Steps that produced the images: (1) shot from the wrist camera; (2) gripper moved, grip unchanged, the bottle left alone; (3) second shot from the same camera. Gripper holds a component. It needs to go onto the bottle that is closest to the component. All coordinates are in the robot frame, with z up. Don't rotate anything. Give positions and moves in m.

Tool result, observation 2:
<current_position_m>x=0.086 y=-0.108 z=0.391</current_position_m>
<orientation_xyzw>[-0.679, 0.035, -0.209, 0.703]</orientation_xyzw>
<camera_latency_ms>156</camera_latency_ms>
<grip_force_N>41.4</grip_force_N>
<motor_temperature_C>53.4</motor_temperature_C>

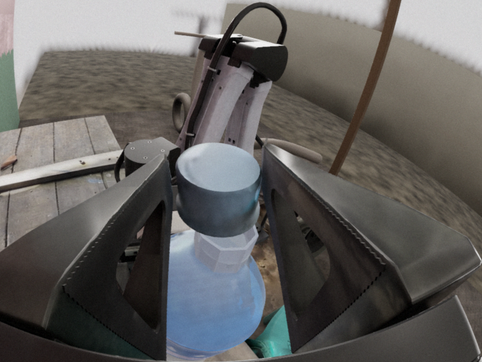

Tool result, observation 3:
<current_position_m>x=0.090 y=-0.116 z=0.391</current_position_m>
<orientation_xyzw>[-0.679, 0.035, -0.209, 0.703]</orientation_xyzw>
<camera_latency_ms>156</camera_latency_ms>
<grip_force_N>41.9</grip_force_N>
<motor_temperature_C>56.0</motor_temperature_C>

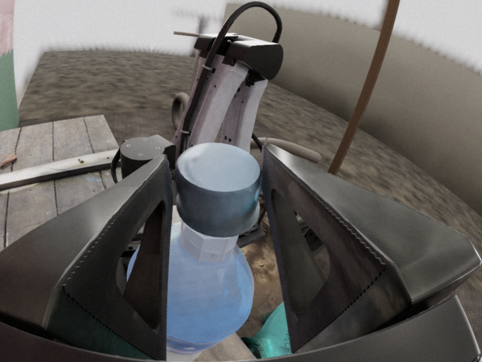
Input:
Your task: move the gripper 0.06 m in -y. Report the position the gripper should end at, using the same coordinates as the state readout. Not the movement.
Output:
x=0.090 y=-0.176 z=0.391
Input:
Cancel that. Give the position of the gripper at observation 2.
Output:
x=0.086 y=-0.108 z=0.391
